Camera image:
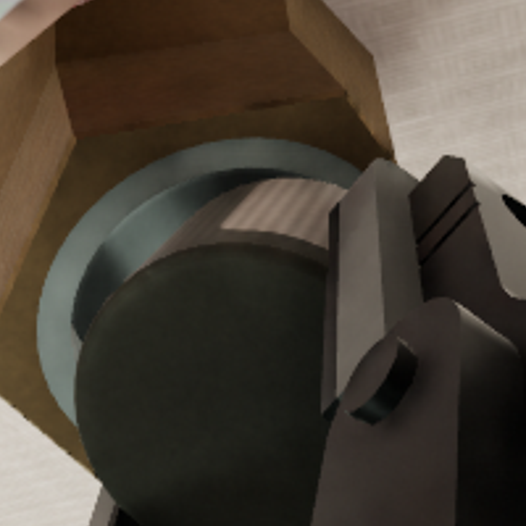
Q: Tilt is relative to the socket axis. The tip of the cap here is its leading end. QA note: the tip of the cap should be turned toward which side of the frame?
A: Left
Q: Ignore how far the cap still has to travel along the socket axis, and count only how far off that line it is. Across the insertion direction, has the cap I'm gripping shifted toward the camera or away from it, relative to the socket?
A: It has shifted toward the camera.
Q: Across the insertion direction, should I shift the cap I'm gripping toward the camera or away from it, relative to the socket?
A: I should shift it away from the camera.
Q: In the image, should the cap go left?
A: Yes
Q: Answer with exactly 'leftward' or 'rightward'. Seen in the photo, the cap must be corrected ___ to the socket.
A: leftward
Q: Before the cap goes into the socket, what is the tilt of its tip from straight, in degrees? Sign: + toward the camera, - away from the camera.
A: -20°
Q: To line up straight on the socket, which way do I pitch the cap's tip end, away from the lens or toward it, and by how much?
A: Toward the lens, 20°
